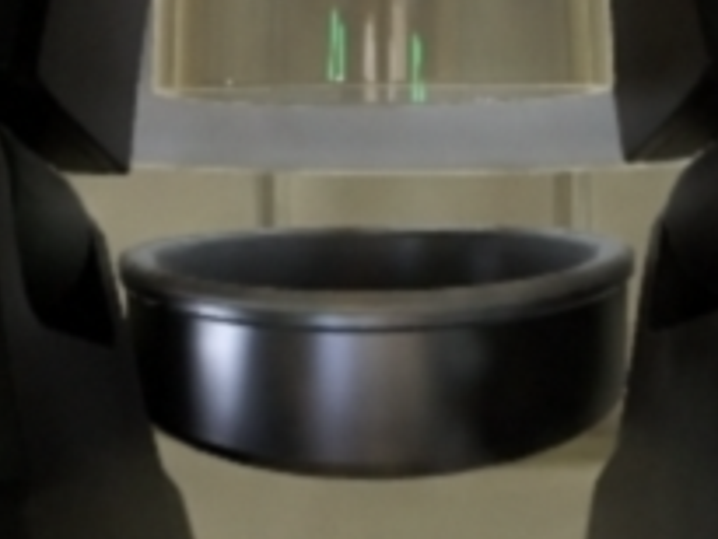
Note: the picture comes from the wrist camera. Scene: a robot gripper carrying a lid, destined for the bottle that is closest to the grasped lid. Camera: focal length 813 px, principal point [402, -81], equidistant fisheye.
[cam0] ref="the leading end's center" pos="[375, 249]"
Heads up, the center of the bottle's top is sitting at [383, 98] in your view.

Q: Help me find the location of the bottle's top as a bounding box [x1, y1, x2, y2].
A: [155, 84, 615, 106]

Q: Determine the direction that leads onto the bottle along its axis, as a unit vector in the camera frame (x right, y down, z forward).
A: [-0.02, -0.97, 0.26]

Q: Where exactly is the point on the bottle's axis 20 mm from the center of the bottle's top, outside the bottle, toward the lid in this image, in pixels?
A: [386, 327]

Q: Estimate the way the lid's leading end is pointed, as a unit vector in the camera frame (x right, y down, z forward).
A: [-0.02, -0.96, 0.27]

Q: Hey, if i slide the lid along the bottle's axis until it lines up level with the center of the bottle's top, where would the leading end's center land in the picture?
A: [373, 100]

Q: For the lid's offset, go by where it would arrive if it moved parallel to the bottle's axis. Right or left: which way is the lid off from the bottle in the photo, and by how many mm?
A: Left, 0.8 mm

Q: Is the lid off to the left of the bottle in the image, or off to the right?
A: It's off to the left.

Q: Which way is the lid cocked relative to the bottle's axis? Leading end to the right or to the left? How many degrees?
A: 0°

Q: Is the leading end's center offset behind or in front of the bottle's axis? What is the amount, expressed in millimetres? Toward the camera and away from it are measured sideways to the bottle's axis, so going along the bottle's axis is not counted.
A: Unclear from this view: probably between 15.0 mm in front and 14.0 mm behind. I'd look again from closer, or from another side.

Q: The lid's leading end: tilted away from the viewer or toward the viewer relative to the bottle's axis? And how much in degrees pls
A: Away, 1°
